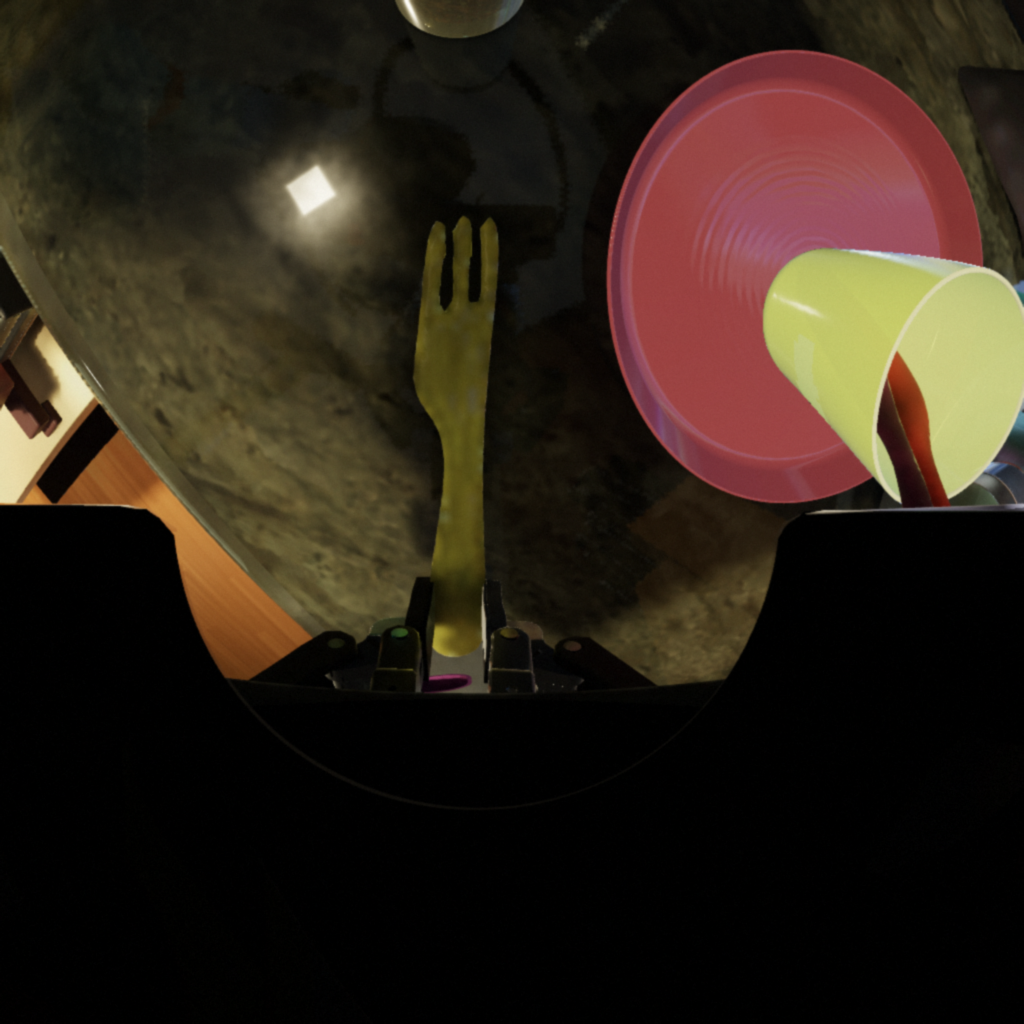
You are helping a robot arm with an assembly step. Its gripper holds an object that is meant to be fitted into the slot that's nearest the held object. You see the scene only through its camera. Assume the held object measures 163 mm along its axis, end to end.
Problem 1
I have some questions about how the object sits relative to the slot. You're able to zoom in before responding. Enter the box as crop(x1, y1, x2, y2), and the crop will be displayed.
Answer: crop(320, 430, 620, 730)
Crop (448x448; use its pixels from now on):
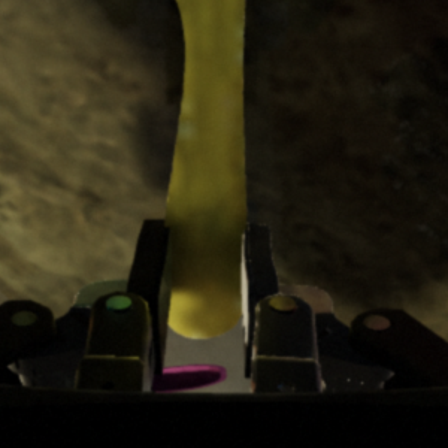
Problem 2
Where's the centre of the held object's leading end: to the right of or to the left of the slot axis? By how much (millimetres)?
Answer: Right, 10.4 mm
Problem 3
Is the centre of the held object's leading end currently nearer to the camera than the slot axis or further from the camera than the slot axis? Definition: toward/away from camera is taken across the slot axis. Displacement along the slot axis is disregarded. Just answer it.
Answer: Nearer
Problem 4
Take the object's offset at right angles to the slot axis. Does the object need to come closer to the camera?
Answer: No.
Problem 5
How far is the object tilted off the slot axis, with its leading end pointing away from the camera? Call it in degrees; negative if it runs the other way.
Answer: -4
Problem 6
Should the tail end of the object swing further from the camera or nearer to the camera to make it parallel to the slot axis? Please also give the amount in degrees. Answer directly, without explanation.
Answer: Nearer, 4 degrees
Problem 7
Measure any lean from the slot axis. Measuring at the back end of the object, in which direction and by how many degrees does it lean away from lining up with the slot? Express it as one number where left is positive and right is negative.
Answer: -7°
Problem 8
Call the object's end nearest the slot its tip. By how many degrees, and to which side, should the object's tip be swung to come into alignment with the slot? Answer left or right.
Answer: 7 degrees, right
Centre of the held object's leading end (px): (203, 336)
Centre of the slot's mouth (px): (177, 378)
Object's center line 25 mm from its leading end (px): (201, 269)
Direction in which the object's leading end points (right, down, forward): [-0.05, 0.87, 0.49]
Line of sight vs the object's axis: 44 degrees
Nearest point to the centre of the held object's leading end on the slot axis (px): (161, 319)
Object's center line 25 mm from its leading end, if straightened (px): (191, 275)
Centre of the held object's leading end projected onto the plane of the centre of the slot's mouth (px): (215, 395)
